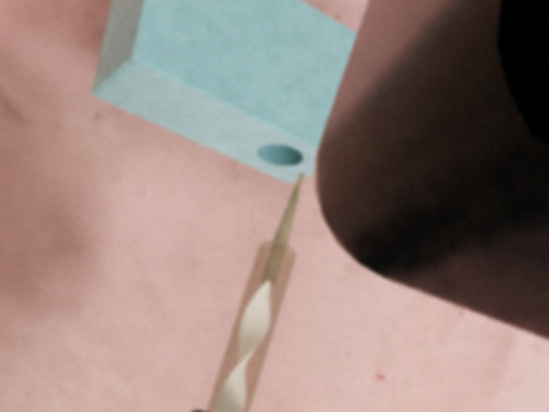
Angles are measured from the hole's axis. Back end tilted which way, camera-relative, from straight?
Toward the camera.
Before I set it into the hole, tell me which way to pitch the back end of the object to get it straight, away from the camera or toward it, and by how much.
Away from the camera by 4°
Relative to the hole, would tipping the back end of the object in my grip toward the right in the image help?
Yes
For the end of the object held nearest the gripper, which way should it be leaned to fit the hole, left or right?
right
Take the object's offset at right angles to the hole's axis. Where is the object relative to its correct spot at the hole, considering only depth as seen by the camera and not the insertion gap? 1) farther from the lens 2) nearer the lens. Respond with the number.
2
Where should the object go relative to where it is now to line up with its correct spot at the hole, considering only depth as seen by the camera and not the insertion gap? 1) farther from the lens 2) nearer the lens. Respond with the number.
1
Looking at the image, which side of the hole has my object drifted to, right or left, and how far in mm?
Right, 5.0 mm
